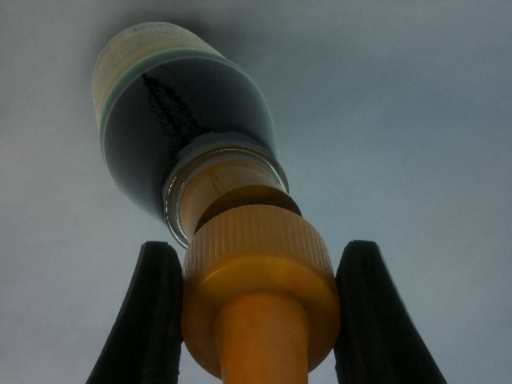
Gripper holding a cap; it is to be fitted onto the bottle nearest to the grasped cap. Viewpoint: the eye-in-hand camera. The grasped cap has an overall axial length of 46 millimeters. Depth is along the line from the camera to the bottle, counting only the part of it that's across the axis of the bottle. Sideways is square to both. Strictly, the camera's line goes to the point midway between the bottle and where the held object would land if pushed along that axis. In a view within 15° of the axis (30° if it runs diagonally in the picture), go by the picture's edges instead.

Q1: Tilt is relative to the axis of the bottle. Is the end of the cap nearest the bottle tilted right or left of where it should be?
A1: right

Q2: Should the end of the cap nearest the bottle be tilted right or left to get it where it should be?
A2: left

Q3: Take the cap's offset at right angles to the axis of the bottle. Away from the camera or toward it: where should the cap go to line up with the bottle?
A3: Toward it

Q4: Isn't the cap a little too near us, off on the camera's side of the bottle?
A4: No

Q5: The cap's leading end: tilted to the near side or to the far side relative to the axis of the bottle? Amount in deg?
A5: Far side, 7°

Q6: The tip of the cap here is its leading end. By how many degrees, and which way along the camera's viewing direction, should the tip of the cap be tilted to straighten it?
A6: 7° toward the camera
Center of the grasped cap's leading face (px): (256,270)
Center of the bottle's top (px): (249,238)
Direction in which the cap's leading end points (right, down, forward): [-0.04, -0.39, 0.92]
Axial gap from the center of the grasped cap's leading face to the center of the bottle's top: 5 mm
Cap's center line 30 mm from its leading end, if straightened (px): (309,361)
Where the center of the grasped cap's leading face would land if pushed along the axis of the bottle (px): (250,258)
